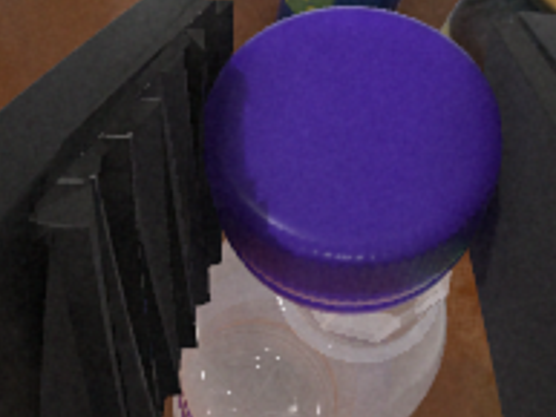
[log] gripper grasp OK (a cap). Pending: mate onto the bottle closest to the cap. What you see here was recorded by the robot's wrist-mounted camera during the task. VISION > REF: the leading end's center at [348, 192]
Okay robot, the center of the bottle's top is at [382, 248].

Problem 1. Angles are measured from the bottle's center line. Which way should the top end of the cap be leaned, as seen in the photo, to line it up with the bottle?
Right

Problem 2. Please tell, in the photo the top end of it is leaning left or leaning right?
left
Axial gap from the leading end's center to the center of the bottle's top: 27.4 mm
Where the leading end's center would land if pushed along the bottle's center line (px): [306, 266]
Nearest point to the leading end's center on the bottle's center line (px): [444, 172]
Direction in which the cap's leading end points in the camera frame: [-0.03, 0.54, 0.84]

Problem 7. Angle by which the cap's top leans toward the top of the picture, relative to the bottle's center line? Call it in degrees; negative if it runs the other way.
+2.0

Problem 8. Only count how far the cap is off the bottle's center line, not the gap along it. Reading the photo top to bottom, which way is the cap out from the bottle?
Toward the bottom

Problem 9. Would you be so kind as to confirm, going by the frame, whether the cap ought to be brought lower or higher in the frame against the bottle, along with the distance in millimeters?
Higher, 3.9 mm
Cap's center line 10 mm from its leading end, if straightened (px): [371, 153]

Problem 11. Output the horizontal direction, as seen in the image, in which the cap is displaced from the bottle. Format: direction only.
left

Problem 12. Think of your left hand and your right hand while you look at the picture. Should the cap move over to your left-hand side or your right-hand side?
It should move over to the right-hand side.
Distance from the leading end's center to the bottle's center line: 12.6 mm
